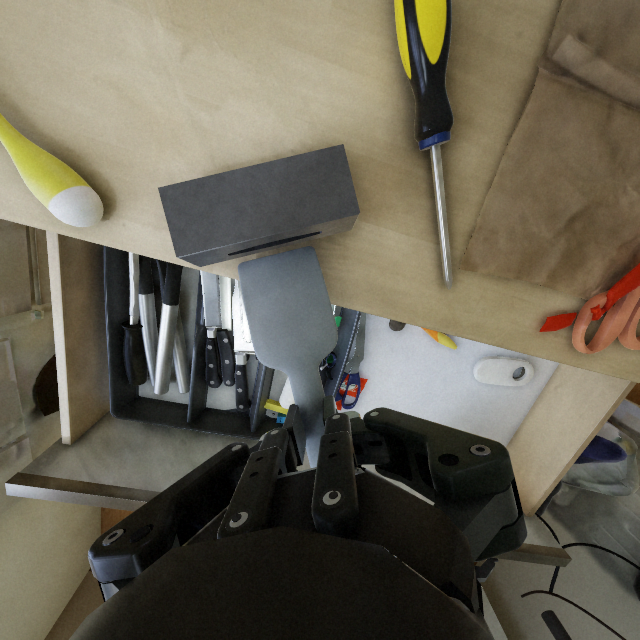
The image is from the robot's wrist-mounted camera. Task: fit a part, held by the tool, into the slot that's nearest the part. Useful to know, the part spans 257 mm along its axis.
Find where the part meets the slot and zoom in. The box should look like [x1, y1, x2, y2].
[90, 130, 420, 460]
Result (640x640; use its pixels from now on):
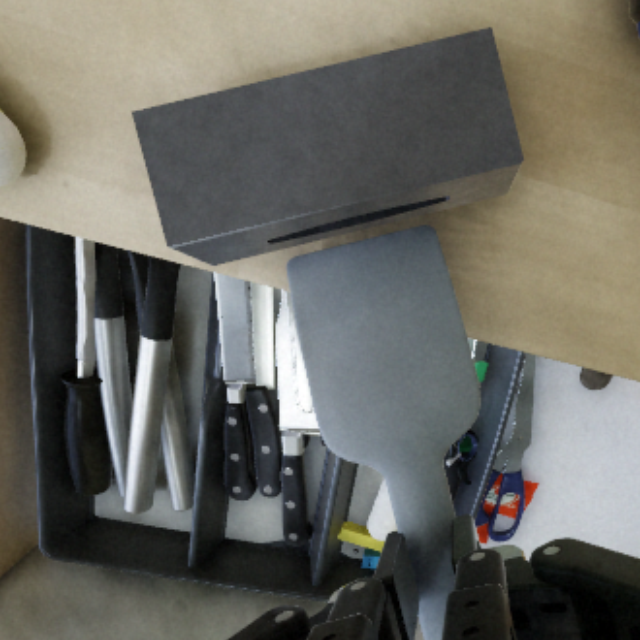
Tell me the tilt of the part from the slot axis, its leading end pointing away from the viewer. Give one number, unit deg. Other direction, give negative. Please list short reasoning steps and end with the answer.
If it were straight, the part would be seen about 75° from end-on
It's seen about 69° from end-on
Its rear end leans 75 - 69 = 6° toward the viewer, so its leading end points away from the viewer
So: 6
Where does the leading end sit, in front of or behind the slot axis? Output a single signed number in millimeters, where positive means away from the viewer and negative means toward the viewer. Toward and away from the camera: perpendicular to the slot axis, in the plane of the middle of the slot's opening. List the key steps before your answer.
Leading end at (358, 240), slot at (359, 219)
Gap along the axis ≈ 2.7 mm
Pushed straight in, it lands at (356, 233)
Its miss has a component of 12.3 px away from the viewer
Scale that way ≈ 0.87 px/mm
Offset = 12.3 / 0.87 = 14.1 mm
So: 14.1
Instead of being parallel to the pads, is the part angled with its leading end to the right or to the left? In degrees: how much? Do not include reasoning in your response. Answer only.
0 degrees
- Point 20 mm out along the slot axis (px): (374, 280)
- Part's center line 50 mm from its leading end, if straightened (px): (393, 377)
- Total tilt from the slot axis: 6 degrees
